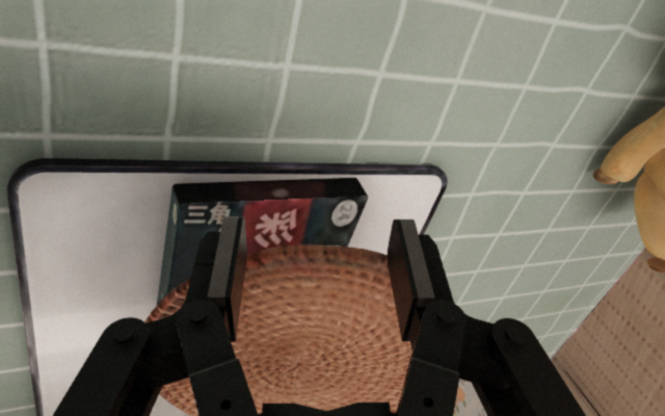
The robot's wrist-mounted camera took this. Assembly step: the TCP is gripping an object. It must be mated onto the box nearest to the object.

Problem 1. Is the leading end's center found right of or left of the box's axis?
Right

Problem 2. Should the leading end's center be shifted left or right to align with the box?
Left

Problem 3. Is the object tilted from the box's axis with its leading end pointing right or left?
Right

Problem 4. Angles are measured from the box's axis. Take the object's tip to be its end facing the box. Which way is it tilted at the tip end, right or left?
right

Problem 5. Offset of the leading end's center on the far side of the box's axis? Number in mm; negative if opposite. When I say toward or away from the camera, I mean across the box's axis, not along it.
-9

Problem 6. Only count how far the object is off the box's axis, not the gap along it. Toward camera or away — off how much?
9 mm toward the camera.

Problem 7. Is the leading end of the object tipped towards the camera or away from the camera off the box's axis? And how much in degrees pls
Away, 3°

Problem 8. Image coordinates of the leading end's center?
(307, 356)

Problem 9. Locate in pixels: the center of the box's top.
(253, 296)

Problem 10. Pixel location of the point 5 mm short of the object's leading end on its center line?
(307, 365)

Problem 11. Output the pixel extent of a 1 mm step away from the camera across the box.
1.1

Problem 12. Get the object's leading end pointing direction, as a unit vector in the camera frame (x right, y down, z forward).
[-0.06, -0.66, 0.75]

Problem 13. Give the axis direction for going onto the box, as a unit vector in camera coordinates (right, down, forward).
[-0.35, -0.63, 0.69]

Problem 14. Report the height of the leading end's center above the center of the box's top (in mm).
52 mm

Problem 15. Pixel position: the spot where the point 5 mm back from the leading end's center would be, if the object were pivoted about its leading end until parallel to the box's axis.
(310, 365)

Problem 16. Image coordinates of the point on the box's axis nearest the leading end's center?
(279, 377)

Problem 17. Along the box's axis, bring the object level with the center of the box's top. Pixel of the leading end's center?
(277, 276)
